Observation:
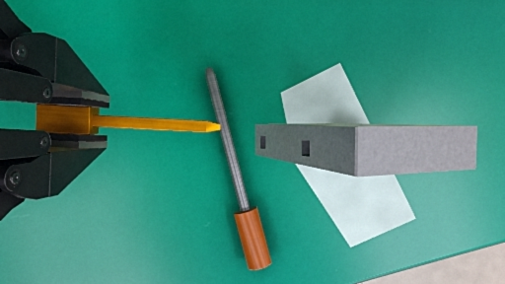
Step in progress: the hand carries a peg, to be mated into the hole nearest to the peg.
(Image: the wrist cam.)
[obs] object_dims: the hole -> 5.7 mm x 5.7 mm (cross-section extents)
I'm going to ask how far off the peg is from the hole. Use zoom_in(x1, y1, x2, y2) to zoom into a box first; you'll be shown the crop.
zoom_in(110, 60, 280, 230)
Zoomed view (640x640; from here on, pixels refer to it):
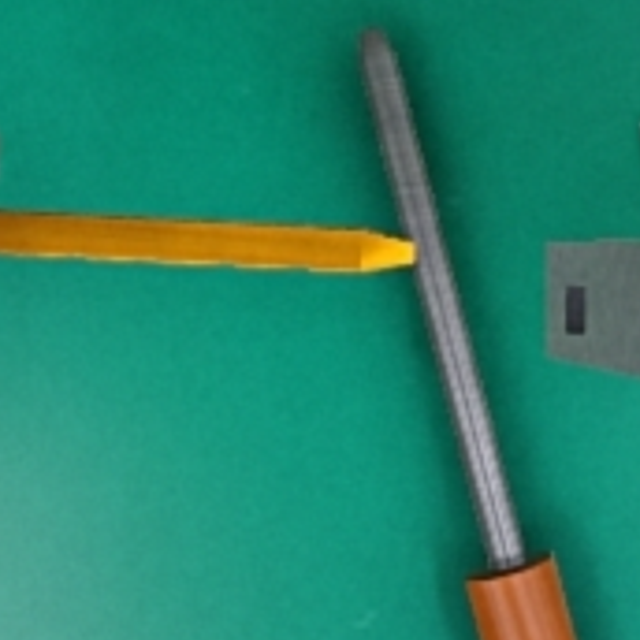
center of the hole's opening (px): (575, 310)
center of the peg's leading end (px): (415, 252)
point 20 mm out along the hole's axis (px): (413, 314)
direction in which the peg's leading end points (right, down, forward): [1.00, 0.05, 0.06]
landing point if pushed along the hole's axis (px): (558, 251)
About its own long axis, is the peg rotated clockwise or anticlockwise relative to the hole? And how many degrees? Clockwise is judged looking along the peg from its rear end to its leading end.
Can't tell exactly from this view: probably between 23.0° clockwise and 17.0° anticlockwise. I'd look again from closer, or from another side.
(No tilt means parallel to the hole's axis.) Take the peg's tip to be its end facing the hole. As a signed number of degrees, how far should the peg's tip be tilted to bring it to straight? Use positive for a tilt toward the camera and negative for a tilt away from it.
-19.2°
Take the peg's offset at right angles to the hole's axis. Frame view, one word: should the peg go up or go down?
down
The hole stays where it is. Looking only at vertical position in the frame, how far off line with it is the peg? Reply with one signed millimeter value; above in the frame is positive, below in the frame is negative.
+7.0 mm
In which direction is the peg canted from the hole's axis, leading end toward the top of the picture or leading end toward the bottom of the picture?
down
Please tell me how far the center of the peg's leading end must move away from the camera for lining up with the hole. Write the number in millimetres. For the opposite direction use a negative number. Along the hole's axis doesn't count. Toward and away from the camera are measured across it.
-4.9
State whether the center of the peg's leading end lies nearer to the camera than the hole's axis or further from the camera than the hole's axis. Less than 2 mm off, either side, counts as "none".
further
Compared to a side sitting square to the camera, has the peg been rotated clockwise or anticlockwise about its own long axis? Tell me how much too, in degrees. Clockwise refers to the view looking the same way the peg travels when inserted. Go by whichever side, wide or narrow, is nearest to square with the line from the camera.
Hard to tell from this view: probably between 28.0° clockwise and 13.0° anticlockwise. A closer look or another angle would help.
